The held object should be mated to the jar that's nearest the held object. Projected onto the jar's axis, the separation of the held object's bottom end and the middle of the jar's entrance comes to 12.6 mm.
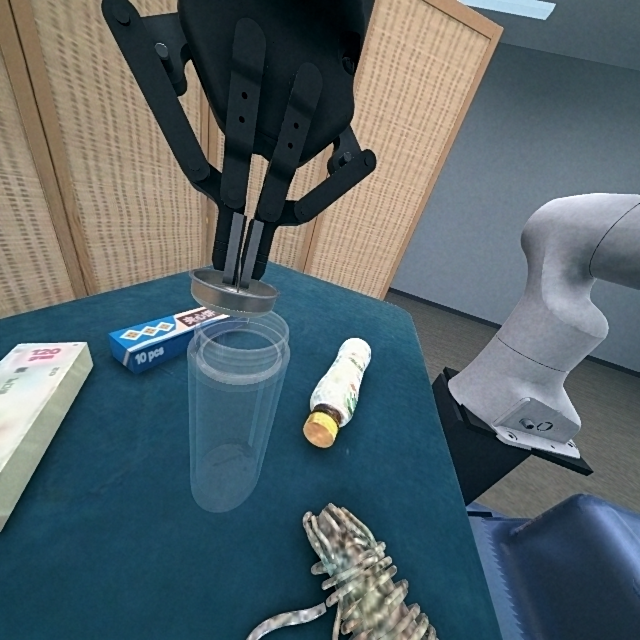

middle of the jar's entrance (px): (246, 323)
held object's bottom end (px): (233, 305)
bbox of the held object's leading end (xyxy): [193, 293, 267, 319]
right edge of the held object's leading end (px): (267, 312)
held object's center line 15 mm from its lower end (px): (238, 282)
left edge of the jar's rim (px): (200, 319)
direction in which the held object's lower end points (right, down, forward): [-0.31, 0.91, 0.28]
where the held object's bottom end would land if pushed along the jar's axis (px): (231, 322)
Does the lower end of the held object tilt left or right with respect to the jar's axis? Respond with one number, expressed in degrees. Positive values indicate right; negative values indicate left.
-5.8
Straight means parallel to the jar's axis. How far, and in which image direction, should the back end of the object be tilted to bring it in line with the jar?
5.8° to the left
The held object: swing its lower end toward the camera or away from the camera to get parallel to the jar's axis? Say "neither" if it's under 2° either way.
away
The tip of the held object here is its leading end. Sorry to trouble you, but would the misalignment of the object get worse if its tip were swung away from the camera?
No
